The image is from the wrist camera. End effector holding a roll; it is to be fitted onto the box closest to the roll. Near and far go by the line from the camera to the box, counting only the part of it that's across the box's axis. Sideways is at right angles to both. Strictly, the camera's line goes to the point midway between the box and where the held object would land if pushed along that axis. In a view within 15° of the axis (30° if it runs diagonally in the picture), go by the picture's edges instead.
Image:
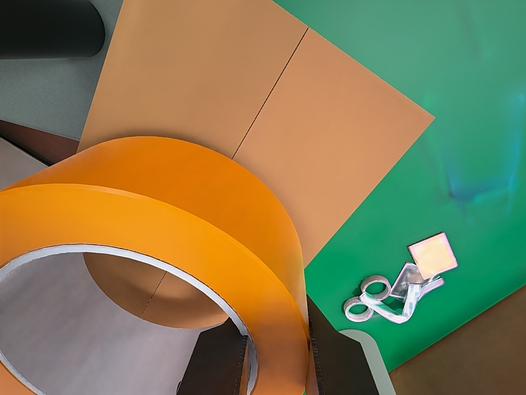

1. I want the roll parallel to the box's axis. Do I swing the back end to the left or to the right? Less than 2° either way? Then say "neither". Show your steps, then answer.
Leading end at [171, 265]
30 mm back along its center line: [140, 323]
If it were straight, that would be at [141, 323]
The difference has a component of 1.0 px to the left
At about 3.06 px/mm, that's 1.0 / 3.06 = 0.3 mm
Its back end leans asin(0.3 / 30) = 1° that way, so its leading end points to the right
Answer: neither
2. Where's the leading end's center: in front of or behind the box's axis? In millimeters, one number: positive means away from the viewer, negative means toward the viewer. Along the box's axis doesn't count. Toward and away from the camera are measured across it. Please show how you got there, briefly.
Leading end at [171, 265], box at [182, 243]
Gap along the axis ≈ 24.4 mm
Pushed straight on, it lands at [187, 233]
Its miss has a component of 11.6 px toward the viewer
Scale that way ≈ 1.59 px/mm
Offset = 11.6 / 1.59 = 7.3 mm
Answer: -7.3
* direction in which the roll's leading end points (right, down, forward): [0.06, -0.44, 0.90]
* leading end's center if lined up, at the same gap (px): [165, 276]
